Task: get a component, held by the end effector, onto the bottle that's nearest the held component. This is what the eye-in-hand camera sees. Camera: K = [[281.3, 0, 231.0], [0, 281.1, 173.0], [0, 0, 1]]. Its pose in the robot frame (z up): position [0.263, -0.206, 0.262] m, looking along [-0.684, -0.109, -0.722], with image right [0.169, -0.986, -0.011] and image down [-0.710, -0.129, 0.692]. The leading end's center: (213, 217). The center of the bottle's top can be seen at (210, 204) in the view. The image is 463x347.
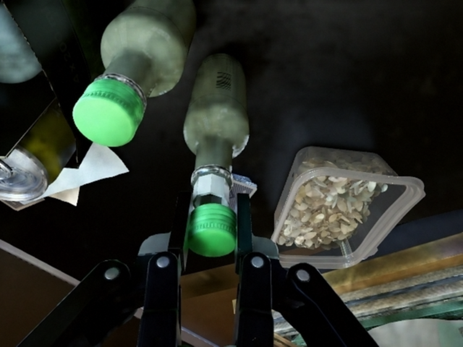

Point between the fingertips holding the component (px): (214, 205)
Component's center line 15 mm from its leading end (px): (212, 241)
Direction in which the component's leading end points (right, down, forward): [-0.01, -0.69, 0.72]
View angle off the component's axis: 53°
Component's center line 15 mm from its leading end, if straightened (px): (211, 241)
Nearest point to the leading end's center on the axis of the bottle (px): (209, 216)
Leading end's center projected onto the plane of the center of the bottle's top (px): (214, 204)
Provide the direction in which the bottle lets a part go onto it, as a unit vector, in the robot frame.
[0.00, 0.00, -1.00]
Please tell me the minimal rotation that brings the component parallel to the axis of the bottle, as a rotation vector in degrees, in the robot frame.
[-1, 0, 0]
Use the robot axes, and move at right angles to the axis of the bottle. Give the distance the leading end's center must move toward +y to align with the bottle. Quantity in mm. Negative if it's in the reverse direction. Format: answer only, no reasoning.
+2.4
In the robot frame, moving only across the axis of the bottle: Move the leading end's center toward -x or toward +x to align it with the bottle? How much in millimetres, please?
-x, 0.1 mm
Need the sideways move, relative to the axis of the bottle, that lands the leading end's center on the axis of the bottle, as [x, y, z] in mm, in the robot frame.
[-0.1, 2.4, 0.0]
